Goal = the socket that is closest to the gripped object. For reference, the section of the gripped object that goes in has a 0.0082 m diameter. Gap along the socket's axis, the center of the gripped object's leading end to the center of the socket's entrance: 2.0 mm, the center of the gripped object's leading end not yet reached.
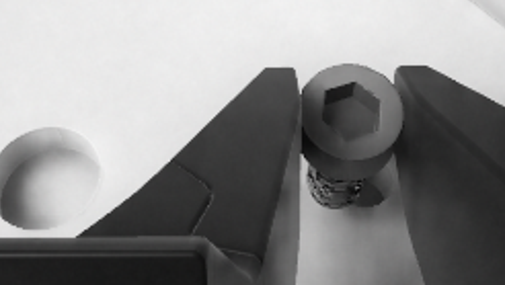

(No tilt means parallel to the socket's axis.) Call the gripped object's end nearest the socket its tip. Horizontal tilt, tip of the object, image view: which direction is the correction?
Right
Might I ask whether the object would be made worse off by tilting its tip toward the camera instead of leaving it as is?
No
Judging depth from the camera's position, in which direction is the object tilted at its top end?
Toward the camera's position
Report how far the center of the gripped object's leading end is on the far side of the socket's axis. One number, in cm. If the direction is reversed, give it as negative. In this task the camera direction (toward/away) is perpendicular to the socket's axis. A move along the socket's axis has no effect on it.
-0.26
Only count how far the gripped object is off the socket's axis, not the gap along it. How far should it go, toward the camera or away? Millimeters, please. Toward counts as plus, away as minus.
-2.6 mm
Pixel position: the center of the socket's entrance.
(363, 178)
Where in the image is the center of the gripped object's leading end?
(334, 181)
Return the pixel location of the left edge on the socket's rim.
(334, 171)
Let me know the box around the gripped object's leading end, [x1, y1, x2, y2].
[306, 155, 361, 209]
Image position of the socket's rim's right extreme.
(392, 185)
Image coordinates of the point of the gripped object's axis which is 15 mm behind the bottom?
(342, 147)
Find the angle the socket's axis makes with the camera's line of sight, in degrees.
26
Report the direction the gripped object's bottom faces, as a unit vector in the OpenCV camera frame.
[0.03, 0.51, 0.86]
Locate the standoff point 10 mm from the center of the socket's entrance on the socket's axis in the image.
(370, 148)
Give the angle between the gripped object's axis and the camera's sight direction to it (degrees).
18
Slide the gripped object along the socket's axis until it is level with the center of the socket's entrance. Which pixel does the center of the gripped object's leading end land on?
(333, 187)
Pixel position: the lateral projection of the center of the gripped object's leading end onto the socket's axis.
(364, 173)
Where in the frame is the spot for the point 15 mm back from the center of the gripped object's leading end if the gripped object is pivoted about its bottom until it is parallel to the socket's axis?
(342, 133)
